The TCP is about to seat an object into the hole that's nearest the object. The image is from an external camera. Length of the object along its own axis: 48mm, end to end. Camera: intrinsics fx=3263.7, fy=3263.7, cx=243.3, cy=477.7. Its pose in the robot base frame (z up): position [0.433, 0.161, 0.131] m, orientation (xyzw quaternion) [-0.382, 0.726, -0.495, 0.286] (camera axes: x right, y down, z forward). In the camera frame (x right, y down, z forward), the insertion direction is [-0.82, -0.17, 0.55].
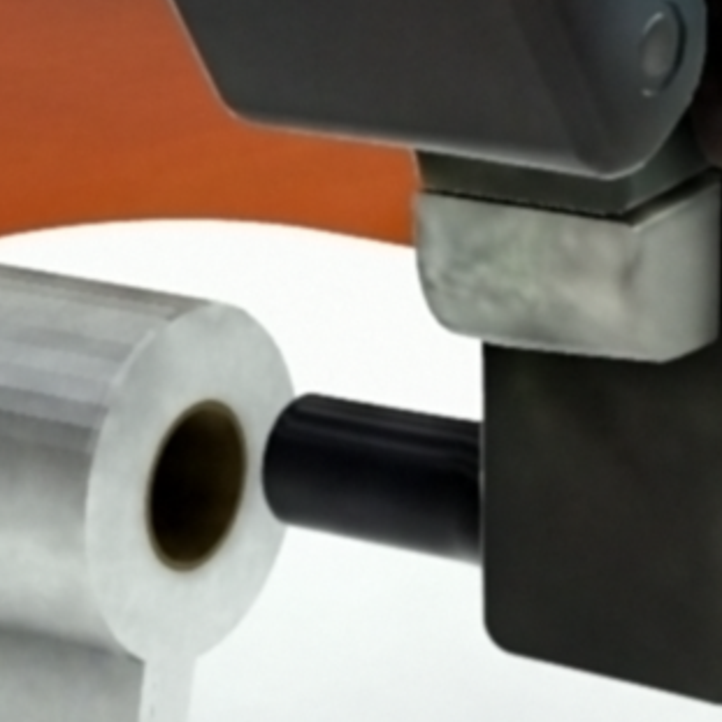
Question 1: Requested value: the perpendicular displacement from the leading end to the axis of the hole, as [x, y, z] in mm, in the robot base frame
[0.7, -1.7, -5.0]

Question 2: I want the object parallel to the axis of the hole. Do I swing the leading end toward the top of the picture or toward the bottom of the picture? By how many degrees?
0°

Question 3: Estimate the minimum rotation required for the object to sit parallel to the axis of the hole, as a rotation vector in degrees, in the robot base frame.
[0, -1, 0]

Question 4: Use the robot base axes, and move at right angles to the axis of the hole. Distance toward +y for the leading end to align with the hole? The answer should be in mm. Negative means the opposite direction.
-1.7

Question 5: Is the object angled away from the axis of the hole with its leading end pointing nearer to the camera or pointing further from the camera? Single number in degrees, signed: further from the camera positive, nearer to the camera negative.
+1

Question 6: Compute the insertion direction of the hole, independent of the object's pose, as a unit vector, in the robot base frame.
[0.93, 0.37, 0.00]

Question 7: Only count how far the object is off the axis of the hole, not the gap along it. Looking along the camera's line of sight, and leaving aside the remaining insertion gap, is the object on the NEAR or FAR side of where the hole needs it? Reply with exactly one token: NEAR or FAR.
NEAR

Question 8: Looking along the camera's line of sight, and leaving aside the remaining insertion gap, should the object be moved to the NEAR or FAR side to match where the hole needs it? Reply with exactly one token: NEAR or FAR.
FAR
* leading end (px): [298, 458]
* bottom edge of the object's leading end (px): [284, 526]
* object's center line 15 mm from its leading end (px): [460, 490]
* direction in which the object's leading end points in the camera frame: [-0.81, -0.16, 0.56]
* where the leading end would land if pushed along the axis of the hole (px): [181, 435]
